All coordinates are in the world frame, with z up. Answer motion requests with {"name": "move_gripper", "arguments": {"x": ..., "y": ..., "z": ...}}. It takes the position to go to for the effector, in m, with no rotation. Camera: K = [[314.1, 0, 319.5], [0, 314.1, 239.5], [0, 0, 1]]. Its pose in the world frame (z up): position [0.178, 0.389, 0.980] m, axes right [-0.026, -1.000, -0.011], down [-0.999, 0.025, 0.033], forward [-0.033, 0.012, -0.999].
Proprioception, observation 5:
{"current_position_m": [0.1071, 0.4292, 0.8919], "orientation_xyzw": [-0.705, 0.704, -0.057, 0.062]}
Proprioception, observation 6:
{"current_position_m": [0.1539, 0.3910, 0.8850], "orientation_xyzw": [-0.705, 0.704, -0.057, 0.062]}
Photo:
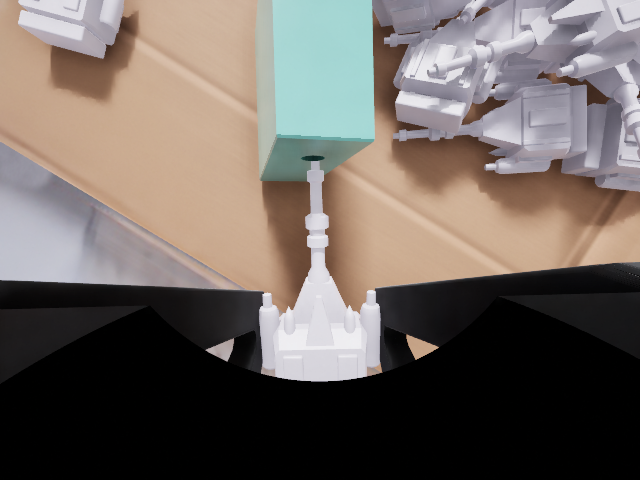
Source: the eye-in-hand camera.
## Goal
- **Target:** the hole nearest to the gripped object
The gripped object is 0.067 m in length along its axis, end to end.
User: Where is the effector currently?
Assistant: [0.1539, 0.3910, 0.8850]
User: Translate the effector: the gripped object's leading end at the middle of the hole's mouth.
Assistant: {"name": "move_gripper", "arguments": {"x": 0.1559, "y": 0.3917, "z": 0.8793}}
